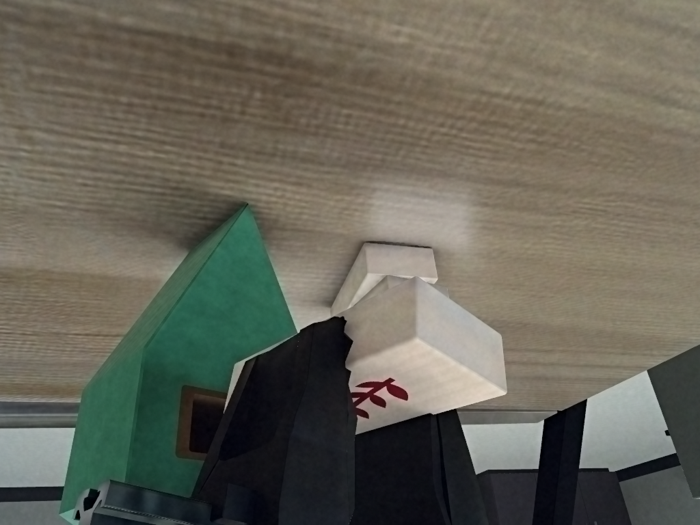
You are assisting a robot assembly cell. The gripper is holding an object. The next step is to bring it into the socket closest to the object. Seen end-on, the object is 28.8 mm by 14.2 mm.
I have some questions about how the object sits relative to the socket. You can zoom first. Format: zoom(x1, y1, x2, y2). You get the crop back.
zoom(120, 135, 510, 525)
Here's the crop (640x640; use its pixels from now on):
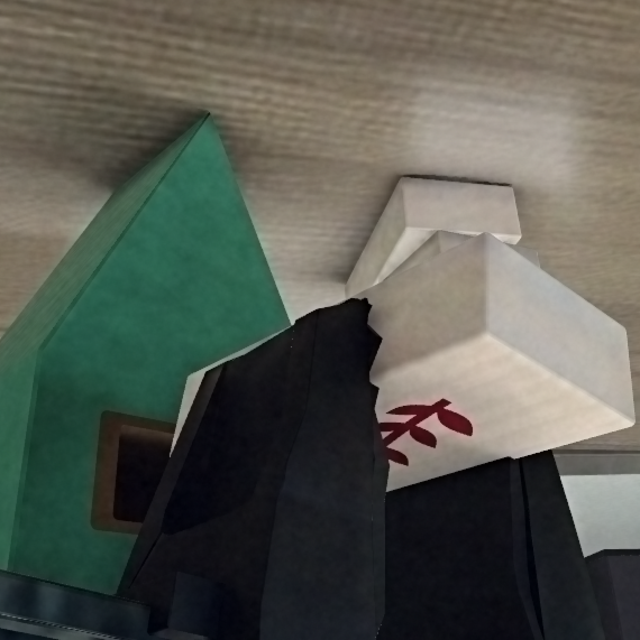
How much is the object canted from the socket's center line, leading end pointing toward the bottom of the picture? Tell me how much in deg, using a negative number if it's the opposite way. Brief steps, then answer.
Leading end at (251, 446)
50 mm back along its center line: (495, 355)
If it were straight, that would be at (489, 345)
The difference has a component of 11.8 px toward the bottom of the picture
At about 8.08 px/mm, that's 11.8 / 8.08 = 1.5 mm
Its back end leans asin(1.5 / 50) = 2° that way, so its leading end points toward the top of the picture
Final answer: -2
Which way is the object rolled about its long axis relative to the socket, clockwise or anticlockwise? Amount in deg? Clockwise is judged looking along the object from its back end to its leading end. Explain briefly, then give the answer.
Across its leading end, its midline runs from (244, 490) to (258, 406)
Matched to the socket, that would run from (250, 491) to (252, 404)
So it's rolled about 10° clockwise
Final answer: 10 deg clockwise
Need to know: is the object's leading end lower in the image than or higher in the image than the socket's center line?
higher
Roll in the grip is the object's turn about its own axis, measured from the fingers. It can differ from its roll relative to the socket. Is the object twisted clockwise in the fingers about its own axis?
yes
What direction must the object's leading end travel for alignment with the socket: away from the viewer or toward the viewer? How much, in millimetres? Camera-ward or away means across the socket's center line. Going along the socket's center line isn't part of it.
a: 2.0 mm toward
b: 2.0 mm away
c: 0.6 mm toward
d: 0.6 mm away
a
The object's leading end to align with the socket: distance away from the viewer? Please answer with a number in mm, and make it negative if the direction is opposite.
-2.0
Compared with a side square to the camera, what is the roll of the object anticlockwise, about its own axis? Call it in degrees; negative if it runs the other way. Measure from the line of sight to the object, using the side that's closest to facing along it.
-35
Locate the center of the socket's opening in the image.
(196, 482)
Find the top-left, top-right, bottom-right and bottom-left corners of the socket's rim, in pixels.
(120, 424), (267, 451), (267, 537), (112, 520)
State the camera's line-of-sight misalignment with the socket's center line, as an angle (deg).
36
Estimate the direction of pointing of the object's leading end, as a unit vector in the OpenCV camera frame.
[-0.70, 0.39, 0.60]
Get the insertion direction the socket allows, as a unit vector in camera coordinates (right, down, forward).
[-0.68, 0.42, 0.60]
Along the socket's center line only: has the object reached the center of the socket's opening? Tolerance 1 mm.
no
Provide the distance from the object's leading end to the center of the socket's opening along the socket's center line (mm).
14.1
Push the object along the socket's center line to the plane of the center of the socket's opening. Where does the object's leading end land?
(201, 468)
